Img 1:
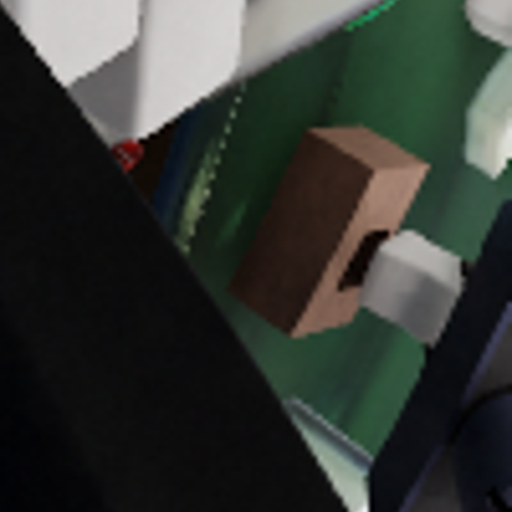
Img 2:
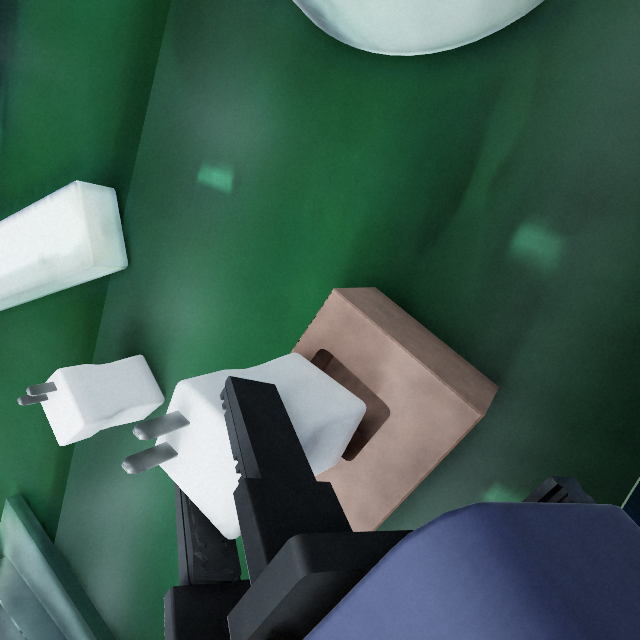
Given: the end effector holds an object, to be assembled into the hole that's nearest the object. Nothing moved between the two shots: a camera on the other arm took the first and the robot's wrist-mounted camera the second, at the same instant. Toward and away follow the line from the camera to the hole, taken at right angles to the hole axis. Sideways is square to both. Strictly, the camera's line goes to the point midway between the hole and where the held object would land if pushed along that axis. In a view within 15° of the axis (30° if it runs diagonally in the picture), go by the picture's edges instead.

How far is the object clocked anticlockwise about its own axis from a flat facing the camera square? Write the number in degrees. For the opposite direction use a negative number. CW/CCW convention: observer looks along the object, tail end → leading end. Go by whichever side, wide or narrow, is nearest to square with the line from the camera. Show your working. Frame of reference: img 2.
Across its leading end, its midline runs from (281, 379) to (353, 436)
Square to the camera, that would run from (296, 362) to (336, 451)
So it's rolled about 33° anticlockwise
So: 33

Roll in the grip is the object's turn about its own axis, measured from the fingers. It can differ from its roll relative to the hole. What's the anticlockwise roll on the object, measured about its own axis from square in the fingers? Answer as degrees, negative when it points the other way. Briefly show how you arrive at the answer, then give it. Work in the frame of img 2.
Across its leading end, its midline runs from (281, 379) to (353, 436)
Square in the fingers, that would run from (284, 374) to (350, 441)
So it's rolled about 8° anticlockwise
So: 8

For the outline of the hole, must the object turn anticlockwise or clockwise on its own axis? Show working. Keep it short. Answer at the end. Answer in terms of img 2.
Across its leading end, its midline runs from (281, 379) to (353, 436)
Matched to the hole, that would run from (284, 373) to (349, 441)
So it's rolled about 9° anticlockwise
So: clockwise

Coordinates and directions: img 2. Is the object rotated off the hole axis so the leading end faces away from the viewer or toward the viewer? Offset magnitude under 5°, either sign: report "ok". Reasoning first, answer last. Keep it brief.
If it were straight, the object would be seen about 33° from end-on
It's seen about 36° from end-on
Its tail end leans 36 - 33 = 3° away from the viewer, so its leading end points toward the viewer
So: ok
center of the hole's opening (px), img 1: (363, 260)
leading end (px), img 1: (380, 264)
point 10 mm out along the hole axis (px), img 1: (376, 269)
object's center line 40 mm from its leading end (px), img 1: (437, 296)
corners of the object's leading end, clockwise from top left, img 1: (377, 245), (407, 227), (384, 282), (353, 301)
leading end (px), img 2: (315, 406)
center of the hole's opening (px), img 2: (335, 404)
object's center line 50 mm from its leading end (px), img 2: (233, 445)
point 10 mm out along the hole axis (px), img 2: (324, 410)
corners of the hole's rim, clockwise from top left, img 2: (321, 344), (394, 411), (348, 464), (284, 398)
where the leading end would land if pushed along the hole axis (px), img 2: (325, 401)
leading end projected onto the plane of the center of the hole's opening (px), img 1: (368, 256)

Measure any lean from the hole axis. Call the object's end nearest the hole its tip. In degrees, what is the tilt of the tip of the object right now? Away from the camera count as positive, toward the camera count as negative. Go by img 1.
-2°

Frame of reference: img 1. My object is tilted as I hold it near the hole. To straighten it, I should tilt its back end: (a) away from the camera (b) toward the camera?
b
